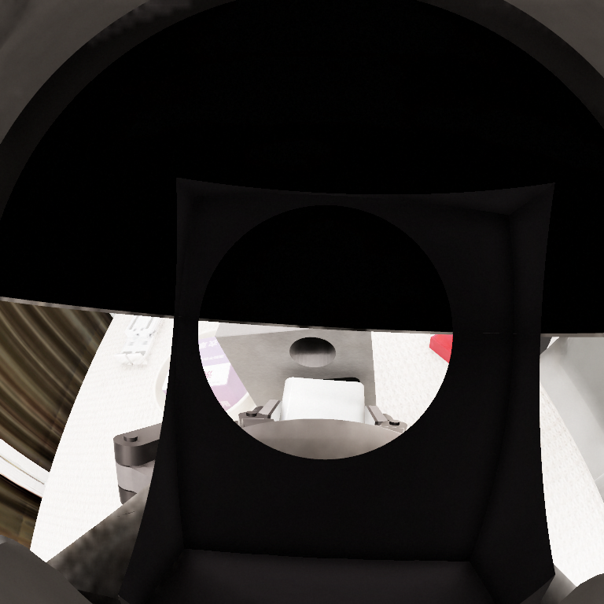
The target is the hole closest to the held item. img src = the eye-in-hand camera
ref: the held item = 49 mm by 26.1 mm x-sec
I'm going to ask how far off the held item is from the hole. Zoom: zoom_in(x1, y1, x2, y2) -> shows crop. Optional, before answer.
zoom_in(230, 330, 390, 490)
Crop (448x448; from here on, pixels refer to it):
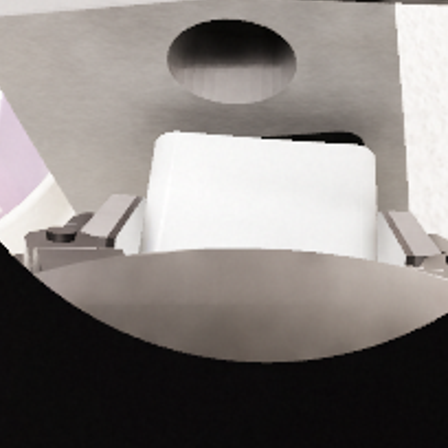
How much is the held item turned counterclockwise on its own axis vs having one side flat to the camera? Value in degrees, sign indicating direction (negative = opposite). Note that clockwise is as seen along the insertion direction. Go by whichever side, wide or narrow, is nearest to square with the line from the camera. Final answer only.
-2
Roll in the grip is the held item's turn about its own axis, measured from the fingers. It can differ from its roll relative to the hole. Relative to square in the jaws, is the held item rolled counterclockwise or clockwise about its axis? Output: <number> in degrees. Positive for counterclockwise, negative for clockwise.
-1
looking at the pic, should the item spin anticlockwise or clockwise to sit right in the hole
anticlockwise
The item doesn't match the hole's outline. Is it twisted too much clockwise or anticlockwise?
clockwise
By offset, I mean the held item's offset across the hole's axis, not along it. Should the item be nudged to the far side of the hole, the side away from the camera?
Yes
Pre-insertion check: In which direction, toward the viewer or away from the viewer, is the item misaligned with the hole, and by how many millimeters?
Toward the viewer, 9.6 mm
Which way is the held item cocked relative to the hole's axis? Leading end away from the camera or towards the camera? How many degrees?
Towards, 1°
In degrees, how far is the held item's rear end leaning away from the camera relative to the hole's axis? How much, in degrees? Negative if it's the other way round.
1
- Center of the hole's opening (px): (263, 169)
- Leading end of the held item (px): (263, 169)
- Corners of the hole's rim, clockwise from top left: (149, 143), (362, 129), (370, 192), (176, 203)
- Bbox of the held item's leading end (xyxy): [154, 128, 378, 204]
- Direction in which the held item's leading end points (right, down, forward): [0.10, -0.66, 0.75]
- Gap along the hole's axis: 6.2 mm
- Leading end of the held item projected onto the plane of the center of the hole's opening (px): (264, 147)
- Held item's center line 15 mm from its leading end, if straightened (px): (260, 226)
